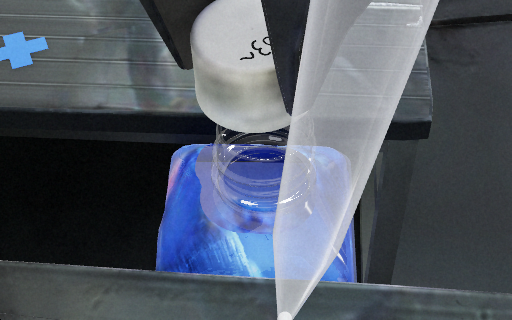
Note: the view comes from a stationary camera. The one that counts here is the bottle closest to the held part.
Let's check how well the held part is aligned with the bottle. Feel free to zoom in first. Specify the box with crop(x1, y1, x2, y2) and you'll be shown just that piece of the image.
crop(100, 0, 350, 250)
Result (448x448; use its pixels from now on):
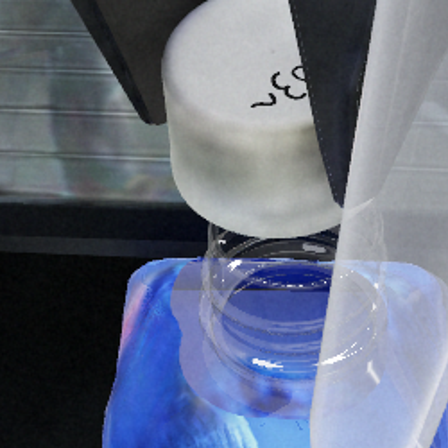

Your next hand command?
Swing the held part's upper end 2° right and 4° to the far side, pivoting on its bottom. Move the held part 3 mm right and 1 mm to the near side. Then guide it straight on.

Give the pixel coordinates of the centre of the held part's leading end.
(281, 156)

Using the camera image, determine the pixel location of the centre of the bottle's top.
(296, 225)

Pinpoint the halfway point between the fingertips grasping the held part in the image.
(262, 161)

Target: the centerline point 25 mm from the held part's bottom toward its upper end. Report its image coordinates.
(273, 54)

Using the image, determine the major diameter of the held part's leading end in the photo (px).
220 px

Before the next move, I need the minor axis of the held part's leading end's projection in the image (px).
158 px

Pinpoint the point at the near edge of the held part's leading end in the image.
(282, 239)

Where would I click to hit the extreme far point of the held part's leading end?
(280, 80)

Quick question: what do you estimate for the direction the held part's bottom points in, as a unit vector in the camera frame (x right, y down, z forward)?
[0.06, 0.63, 0.78]

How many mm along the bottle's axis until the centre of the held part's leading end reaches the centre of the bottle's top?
17 mm
